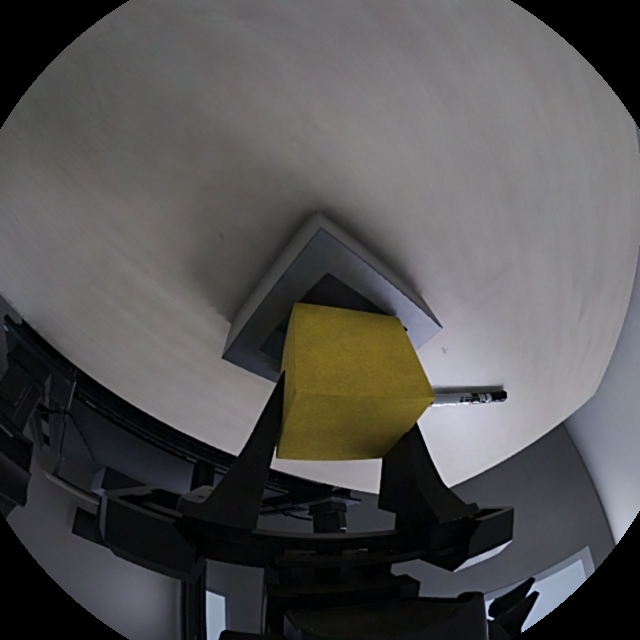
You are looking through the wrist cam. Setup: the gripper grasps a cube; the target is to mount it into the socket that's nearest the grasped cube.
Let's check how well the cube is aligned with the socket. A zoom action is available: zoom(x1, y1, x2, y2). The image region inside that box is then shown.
zoom(130, 170, 440, 480)
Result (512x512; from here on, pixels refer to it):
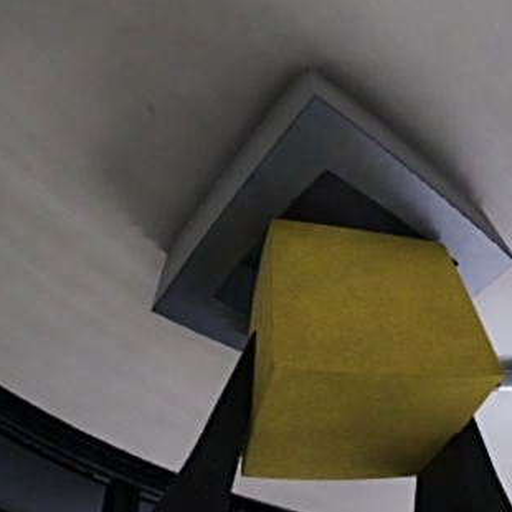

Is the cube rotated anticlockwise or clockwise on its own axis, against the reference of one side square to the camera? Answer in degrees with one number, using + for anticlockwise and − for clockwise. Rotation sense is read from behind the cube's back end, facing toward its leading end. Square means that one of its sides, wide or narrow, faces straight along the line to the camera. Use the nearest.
-21

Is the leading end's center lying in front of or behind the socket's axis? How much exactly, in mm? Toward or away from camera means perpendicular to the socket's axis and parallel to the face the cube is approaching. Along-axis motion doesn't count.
Behind, 7 mm

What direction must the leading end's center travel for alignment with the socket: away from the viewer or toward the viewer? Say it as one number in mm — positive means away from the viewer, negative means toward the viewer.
-7

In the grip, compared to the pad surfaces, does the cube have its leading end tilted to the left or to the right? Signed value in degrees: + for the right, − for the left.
-3

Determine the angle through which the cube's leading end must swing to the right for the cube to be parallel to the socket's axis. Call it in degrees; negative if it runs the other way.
-1

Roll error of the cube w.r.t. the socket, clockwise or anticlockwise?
Anticlockwise

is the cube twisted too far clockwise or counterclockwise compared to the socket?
counterclockwise

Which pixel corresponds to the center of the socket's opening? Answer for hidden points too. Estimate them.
[337, 282]

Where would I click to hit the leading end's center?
[339, 296]

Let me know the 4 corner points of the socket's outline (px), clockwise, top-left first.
[323, 164], [461, 264], [345, 360], [209, 297]

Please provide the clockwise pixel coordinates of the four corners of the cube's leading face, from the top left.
[267, 215], [446, 242], [390, 353], [246, 341]

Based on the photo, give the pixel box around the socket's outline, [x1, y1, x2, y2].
[209, 164, 461, 360]

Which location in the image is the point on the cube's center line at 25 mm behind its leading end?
[347, 349]

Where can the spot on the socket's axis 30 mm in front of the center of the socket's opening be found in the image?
[348, 346]

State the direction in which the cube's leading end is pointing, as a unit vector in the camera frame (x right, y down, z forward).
[-0.06, -0.60, 0.80]

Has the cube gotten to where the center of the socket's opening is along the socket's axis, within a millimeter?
Yes

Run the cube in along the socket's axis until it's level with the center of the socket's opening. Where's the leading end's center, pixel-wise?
[339, 295]

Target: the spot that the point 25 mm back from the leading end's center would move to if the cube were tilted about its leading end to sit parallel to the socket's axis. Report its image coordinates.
[349, 349]
